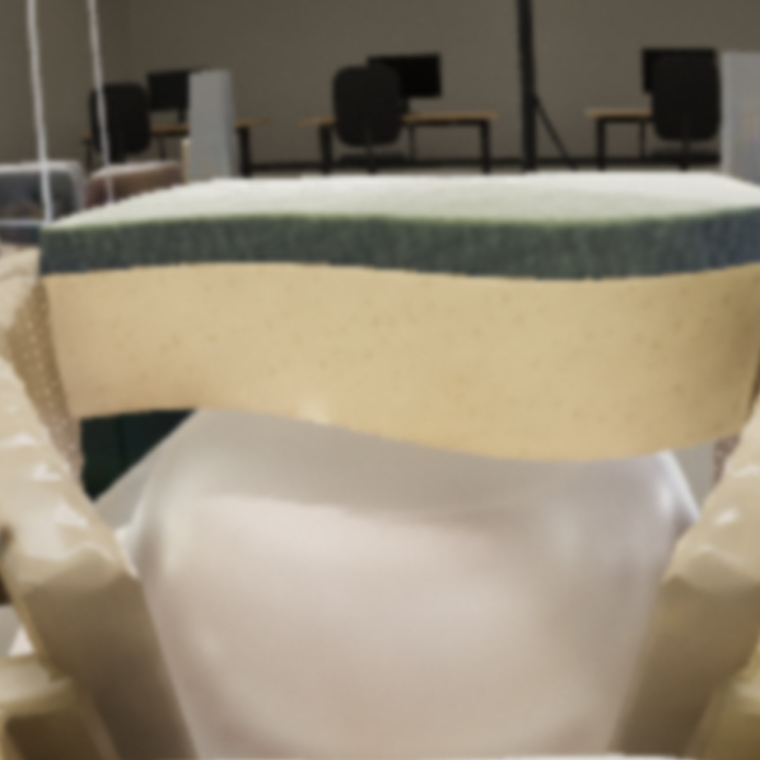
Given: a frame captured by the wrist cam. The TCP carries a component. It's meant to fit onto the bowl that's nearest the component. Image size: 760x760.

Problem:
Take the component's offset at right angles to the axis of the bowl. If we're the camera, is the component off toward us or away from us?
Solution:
away from us

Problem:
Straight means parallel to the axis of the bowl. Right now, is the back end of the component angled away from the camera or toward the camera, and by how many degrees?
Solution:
Away from the camera, 3 degrees
